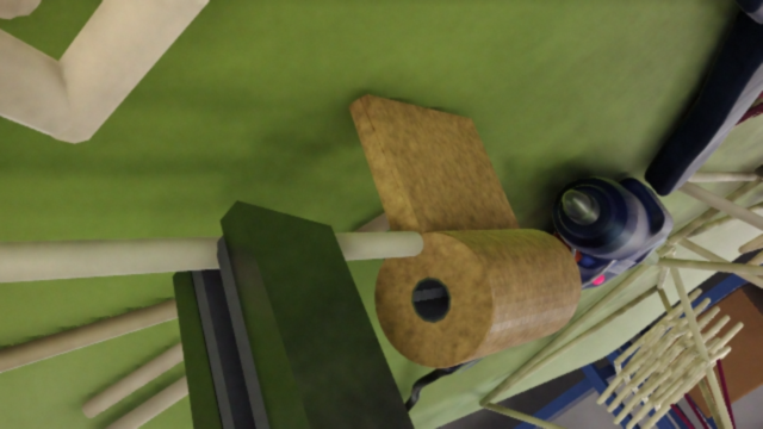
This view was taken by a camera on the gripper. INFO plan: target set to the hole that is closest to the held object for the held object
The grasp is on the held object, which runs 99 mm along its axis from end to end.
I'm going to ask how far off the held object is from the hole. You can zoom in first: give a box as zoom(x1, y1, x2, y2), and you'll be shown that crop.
zoom(250, 130, 480, 360)
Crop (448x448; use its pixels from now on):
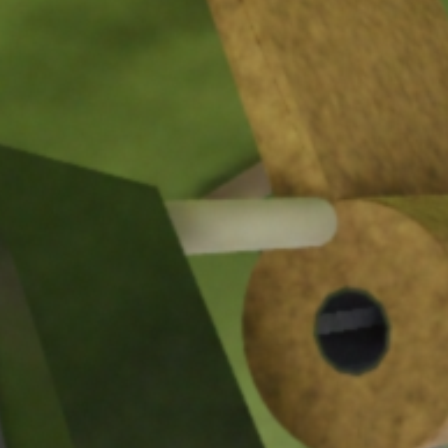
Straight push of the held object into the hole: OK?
No. Swing the held object's rear end 6° nearer to the camera, pivoting on its leading end. Shift the held object 9.9 mm toward the bottom of the picture. Then slide it straight in.
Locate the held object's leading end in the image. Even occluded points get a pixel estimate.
(321, 221)
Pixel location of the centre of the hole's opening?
(351, 331)
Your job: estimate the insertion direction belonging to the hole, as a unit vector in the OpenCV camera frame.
[0.54, 0.01, 0.84]
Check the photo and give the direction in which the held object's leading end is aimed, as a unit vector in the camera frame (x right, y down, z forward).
[0.62, 0.00, 0.78]
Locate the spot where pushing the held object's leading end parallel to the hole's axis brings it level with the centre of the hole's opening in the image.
(331, 221)
